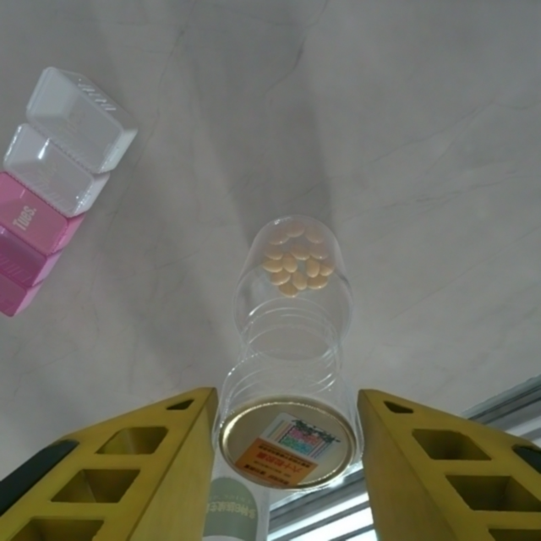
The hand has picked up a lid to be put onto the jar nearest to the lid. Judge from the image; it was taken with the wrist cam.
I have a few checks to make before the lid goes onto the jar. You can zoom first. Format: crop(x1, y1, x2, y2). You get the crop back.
crop(180, 270, 370, 460)
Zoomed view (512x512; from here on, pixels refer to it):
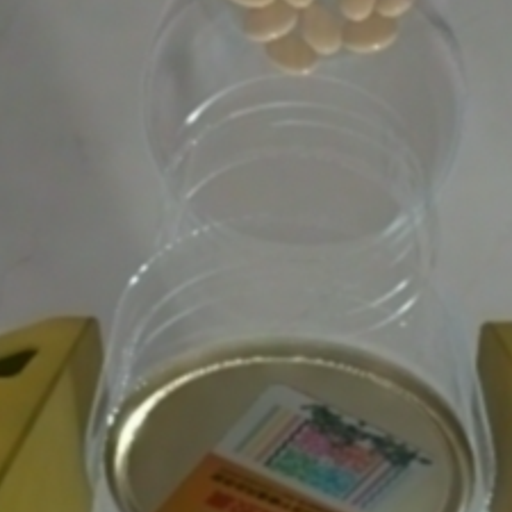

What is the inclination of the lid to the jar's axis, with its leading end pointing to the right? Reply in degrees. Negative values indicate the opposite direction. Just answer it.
-2

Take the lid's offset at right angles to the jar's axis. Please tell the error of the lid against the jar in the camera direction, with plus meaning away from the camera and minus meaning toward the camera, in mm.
+4 mm

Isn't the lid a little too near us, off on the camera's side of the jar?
No
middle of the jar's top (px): [293, 259]
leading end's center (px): [288, 354]
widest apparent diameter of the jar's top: 281 px
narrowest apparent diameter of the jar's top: 217 px
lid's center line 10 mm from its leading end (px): [287, 434]
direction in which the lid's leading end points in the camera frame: [0.06, -0.43, 0.90]
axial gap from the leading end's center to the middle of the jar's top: 11 mm
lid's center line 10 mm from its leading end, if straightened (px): [284, 434]
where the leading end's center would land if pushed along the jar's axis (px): [292, 282]
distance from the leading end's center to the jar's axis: 4 mm
